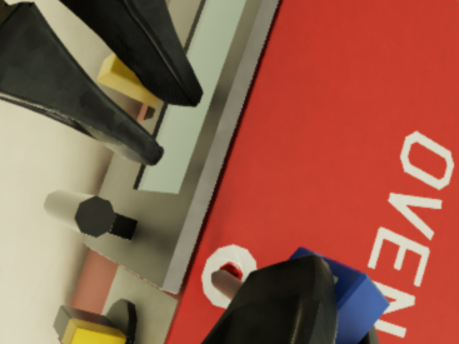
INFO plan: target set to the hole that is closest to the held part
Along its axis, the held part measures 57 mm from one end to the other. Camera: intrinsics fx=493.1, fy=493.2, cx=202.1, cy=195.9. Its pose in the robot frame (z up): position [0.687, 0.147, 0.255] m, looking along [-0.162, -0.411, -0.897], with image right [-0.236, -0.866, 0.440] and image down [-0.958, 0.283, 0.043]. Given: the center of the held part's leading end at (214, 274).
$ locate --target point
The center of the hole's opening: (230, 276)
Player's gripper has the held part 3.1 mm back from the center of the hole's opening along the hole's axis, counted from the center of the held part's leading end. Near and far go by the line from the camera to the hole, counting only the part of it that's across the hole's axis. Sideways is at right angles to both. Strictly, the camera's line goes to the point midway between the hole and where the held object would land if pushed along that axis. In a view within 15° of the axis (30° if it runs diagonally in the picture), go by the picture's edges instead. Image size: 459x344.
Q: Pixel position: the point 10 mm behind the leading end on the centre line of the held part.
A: (227, 284)
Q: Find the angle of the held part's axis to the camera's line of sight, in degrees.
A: 29°
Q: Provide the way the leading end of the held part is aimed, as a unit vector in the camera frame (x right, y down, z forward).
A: [-0.37, -0.14, 0.92]
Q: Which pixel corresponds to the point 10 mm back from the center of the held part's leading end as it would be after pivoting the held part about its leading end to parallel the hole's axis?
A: (230, 281)
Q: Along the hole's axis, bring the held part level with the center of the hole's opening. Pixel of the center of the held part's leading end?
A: (209, 272)
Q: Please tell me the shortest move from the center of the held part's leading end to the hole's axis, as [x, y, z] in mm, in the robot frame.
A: [-3.9, -6.8, 0.0]
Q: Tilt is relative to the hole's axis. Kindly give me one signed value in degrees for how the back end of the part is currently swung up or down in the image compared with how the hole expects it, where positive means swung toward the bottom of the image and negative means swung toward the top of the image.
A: +7°
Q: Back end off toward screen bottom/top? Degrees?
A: Toward screen bottom, 7°
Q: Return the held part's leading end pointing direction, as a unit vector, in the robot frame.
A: [0.07, -0.10, -0.99]
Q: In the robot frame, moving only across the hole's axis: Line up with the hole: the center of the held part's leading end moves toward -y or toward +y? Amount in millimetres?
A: -y, 6.8 mm
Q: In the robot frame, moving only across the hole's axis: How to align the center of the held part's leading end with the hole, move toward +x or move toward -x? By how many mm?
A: -x, 3.9 mm
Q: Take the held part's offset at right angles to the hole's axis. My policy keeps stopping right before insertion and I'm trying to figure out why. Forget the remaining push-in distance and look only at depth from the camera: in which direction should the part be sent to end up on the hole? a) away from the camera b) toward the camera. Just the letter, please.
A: a
